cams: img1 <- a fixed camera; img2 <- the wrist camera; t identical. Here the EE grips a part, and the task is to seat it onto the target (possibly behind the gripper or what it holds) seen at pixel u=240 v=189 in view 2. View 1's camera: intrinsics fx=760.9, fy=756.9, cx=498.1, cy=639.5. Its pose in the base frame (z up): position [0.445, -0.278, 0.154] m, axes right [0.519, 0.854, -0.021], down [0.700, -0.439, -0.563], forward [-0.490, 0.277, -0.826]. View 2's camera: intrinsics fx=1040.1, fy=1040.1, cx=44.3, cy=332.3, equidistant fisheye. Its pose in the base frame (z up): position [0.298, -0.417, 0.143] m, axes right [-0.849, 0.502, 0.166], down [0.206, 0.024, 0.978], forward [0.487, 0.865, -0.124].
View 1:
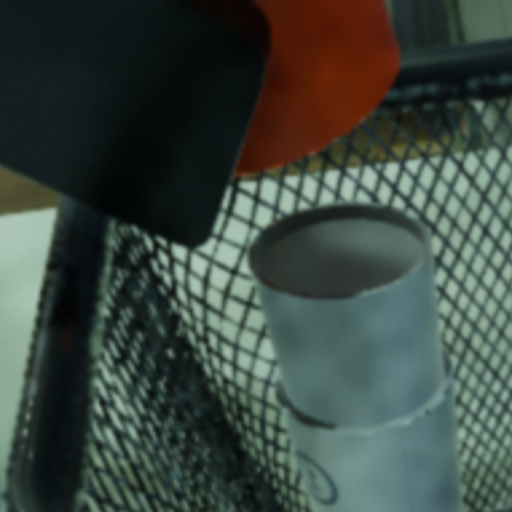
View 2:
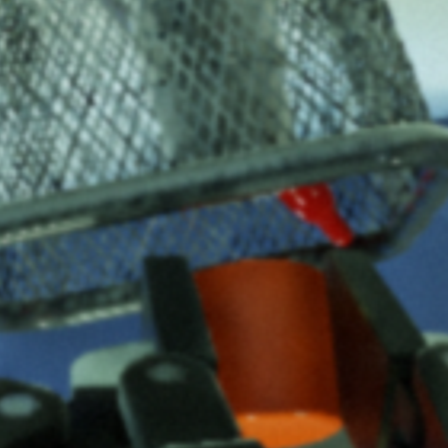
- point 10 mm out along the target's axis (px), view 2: (252, 244)
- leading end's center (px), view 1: (280, 94)
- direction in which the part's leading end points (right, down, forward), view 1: [0.21, 0.43, 0.88]
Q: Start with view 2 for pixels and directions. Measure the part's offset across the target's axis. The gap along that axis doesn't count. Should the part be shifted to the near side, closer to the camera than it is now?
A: No
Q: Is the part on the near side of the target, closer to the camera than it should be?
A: Yes
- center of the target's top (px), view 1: (340, 246)
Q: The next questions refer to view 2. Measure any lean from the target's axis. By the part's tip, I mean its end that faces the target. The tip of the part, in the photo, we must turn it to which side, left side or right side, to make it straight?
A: left
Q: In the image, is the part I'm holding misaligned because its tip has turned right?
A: Yes
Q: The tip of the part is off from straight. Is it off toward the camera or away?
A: away
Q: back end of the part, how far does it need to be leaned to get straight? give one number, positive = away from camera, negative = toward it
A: +13°
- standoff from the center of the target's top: 18 mm
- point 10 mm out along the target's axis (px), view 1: (323, 162)
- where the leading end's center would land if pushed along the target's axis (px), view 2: (228, 187)
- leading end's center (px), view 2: (248, 289)
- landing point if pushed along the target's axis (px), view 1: (316, 258)
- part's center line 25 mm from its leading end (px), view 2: (262, 434)
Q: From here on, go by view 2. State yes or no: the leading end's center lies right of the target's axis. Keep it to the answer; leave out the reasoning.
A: no
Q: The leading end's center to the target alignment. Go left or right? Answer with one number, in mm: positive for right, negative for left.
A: 2
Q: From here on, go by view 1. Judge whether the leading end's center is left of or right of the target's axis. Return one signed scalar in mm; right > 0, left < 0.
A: -3
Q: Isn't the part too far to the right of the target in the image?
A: No
